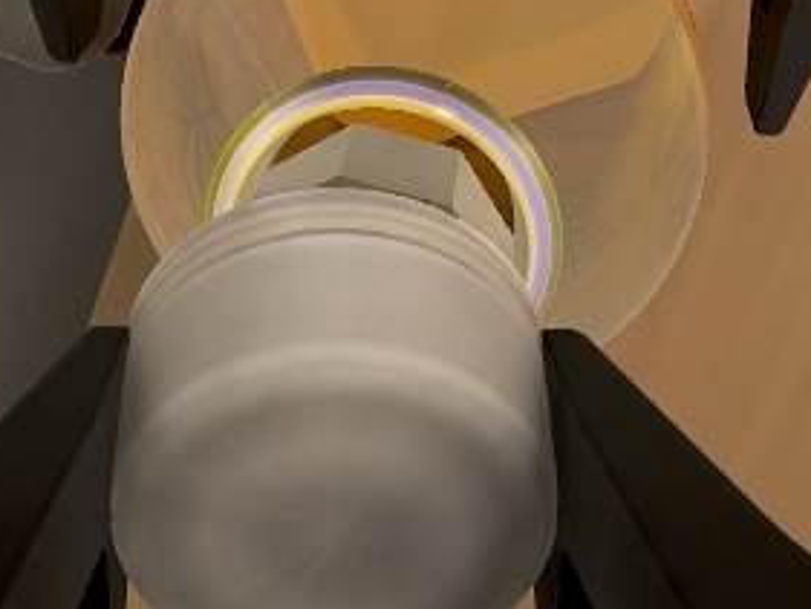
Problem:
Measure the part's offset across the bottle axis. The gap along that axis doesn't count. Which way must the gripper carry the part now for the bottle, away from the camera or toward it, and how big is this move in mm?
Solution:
Away from the camera, 3 mm.
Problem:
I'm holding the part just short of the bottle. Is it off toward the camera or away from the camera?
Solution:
It's off toward the camera.
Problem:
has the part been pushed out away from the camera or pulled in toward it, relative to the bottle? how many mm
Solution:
pulled in toward the camera, 3 mm
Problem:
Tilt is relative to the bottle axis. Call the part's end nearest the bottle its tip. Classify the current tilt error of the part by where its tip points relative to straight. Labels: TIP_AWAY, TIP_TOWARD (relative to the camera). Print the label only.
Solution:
TIP_TOWARD
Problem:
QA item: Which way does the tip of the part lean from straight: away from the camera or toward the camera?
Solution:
The tip leans 12° toward the camera.
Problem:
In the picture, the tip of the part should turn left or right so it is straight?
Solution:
right
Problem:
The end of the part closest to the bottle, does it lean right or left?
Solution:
It leans left.
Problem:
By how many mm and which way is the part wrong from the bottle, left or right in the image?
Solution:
1 mm left
